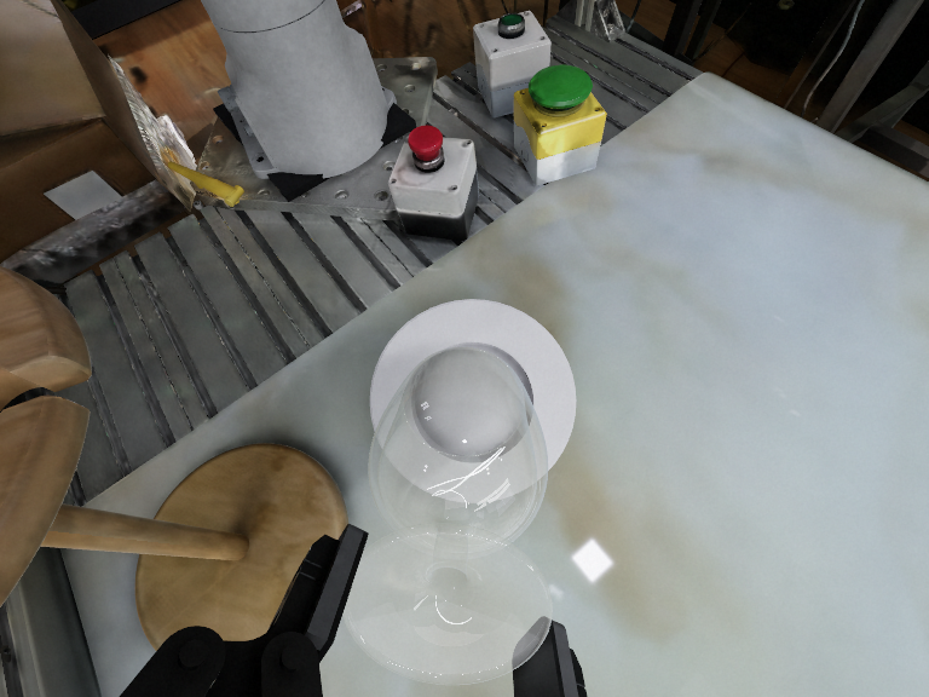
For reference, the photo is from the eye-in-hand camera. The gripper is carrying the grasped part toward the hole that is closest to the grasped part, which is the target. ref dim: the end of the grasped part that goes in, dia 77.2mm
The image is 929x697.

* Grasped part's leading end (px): (463, 404)
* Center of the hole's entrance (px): (472, 403)
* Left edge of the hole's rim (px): (411, 402)
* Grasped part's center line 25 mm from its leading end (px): (461, 425)
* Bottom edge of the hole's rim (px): (472, 462)
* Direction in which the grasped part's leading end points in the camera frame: [0.04, -0.34, 0.94]
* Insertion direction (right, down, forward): [0.02, -0.08, 1.00]
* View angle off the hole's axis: 12°
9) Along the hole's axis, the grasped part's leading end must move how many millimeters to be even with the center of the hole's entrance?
Unclear from nearly end-on: about 27 to 58 mm. A look from the side would settle it.
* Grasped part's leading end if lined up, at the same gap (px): (472, 414)
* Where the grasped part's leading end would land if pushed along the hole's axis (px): (464, 393)
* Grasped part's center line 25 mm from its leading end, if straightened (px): (462, 414)
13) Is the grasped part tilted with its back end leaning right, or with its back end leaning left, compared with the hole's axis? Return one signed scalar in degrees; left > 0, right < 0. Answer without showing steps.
1
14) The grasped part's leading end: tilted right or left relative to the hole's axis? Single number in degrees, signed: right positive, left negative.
1
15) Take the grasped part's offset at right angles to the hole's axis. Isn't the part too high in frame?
Yes
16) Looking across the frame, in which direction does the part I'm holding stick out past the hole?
To the left.
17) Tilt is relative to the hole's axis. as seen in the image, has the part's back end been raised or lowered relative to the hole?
it's been lowered.
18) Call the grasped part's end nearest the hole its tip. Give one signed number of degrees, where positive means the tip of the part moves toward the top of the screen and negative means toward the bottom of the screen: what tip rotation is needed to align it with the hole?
-15
